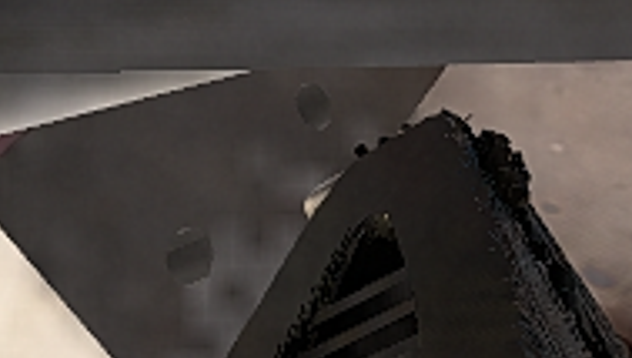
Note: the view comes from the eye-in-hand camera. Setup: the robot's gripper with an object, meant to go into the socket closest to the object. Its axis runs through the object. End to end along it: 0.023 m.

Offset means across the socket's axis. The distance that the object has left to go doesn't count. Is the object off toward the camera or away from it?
away
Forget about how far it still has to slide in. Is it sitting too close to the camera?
No
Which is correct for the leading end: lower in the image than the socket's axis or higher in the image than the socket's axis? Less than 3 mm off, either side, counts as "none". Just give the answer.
none
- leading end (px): x=315, y=207
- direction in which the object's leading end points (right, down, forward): [-0.73, 0.32, 0.60]
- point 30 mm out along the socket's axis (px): x=361, y=188
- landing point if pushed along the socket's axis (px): x=203, y=252
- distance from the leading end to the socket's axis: 2.1 mm
